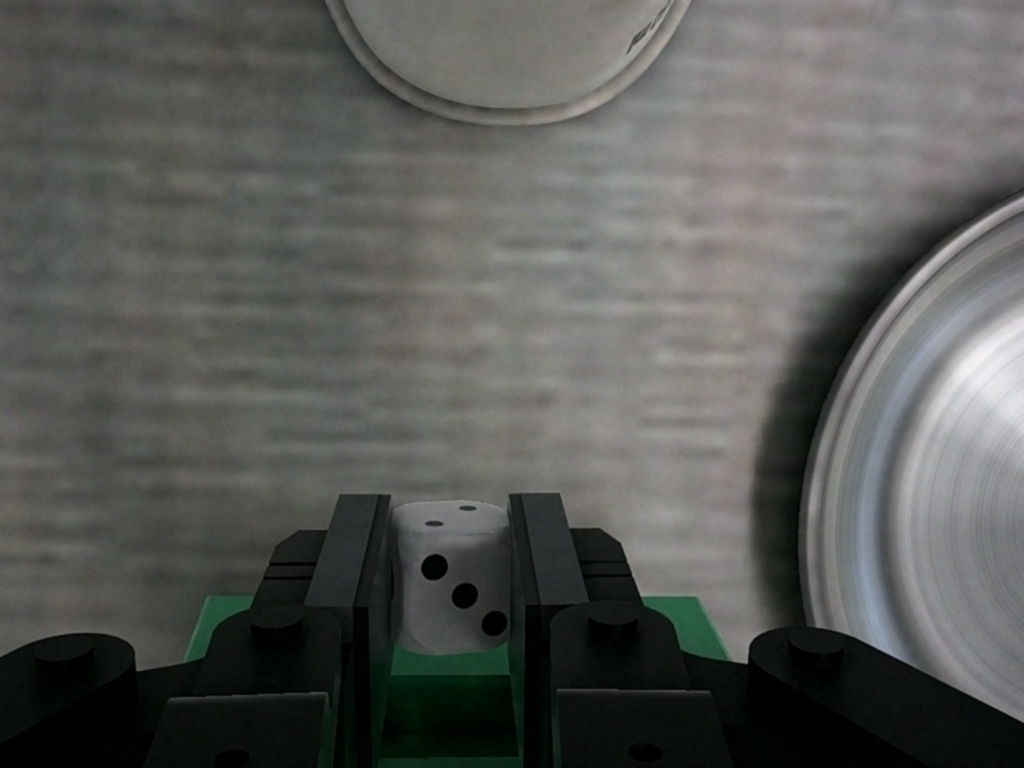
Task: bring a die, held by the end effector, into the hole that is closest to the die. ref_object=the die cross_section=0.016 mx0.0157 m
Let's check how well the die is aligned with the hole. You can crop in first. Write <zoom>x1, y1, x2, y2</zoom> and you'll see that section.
<zoom>320, 378, 710, 768</zoom>
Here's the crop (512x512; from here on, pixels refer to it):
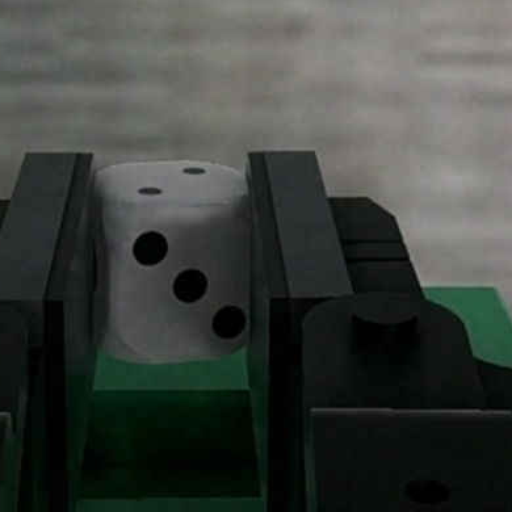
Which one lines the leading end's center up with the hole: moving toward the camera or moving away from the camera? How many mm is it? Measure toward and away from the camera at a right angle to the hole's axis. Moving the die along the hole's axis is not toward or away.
away, 0.6 mm
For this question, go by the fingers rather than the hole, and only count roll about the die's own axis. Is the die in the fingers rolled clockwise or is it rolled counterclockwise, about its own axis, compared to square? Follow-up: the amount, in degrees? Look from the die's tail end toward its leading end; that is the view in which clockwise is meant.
counterclockwise, 14.3°
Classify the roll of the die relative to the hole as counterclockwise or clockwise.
counterclockwise
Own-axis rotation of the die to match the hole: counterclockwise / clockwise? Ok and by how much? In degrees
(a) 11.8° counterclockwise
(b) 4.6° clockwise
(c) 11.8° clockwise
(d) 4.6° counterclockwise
c
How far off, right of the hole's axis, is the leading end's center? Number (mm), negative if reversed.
-0.4
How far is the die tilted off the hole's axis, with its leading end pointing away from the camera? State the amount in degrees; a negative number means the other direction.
-4.5
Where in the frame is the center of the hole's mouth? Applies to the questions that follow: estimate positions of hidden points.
(169, 440)
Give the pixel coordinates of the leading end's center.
(168, 334)
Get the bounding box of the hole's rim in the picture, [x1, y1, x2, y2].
[59, 389, 283, 499]
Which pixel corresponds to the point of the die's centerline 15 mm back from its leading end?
(172, 190)
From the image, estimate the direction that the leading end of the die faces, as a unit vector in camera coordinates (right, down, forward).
[-0.04, 0.98, 0.18]
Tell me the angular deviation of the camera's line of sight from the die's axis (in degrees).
67.9°
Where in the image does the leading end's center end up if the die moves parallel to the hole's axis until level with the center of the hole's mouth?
(165, 443)
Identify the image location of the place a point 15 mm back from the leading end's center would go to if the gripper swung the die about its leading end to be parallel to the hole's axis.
(172, 194)
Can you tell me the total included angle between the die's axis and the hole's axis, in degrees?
4.5°
